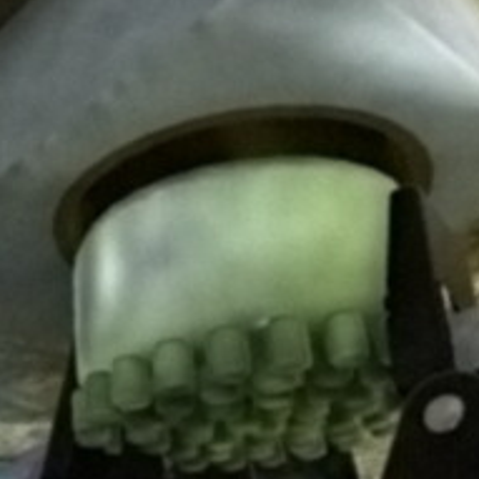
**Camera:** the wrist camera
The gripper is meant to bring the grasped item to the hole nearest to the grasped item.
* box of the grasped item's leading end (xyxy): [83, 148, 409, 309]
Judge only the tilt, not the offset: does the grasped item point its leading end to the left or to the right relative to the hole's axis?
right
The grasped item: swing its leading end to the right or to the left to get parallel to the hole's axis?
left
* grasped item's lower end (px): (248, 242)
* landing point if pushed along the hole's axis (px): (246, 230)
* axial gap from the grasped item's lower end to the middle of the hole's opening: 2 mm
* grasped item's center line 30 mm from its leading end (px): (275, 401)
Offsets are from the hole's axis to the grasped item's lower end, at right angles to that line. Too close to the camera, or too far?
Too far.
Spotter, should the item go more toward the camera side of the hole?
Yes
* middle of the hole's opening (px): (247, 223)
